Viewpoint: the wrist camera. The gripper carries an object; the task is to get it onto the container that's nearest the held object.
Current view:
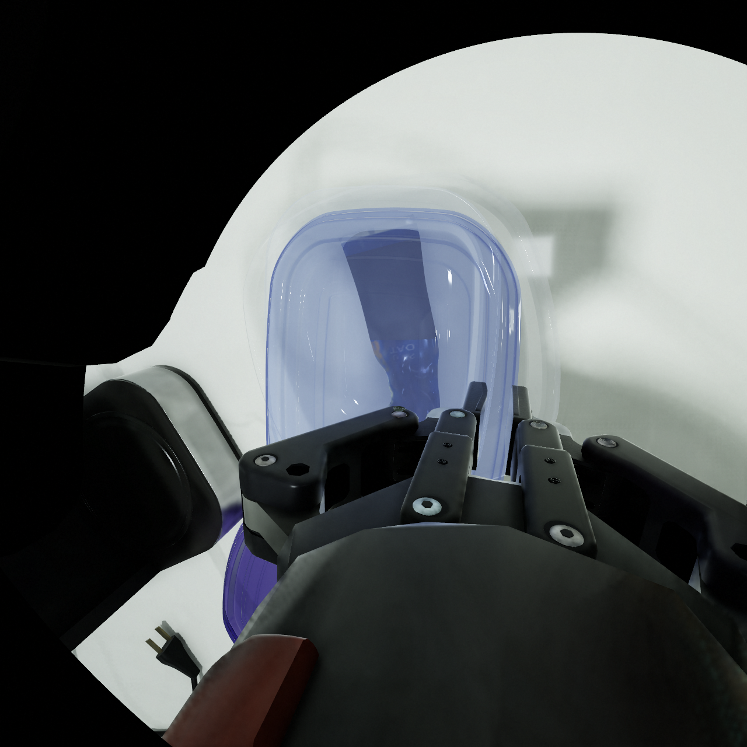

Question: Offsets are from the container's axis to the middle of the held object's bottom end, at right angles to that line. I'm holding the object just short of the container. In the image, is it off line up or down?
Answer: down
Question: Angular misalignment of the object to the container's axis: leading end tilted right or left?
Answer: Right
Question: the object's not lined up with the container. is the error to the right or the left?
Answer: to the right
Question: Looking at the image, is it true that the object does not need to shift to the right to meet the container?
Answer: Yes
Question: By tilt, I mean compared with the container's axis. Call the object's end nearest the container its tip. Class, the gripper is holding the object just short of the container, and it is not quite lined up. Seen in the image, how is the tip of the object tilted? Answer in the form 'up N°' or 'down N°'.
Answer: down 4.2°
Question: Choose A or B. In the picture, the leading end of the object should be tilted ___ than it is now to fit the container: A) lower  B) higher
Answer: B
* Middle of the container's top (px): (369, 356)
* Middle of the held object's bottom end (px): (377, 391)
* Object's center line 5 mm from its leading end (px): (374, 393)
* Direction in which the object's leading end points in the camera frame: [0.34, -0.17, 0.92]
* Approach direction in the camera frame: [0.29, -0.25, 0.92]
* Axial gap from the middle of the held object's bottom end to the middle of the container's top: 8.9 mm
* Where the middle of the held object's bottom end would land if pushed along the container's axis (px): (382, 386)
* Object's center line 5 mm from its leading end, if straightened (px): (374, 394)
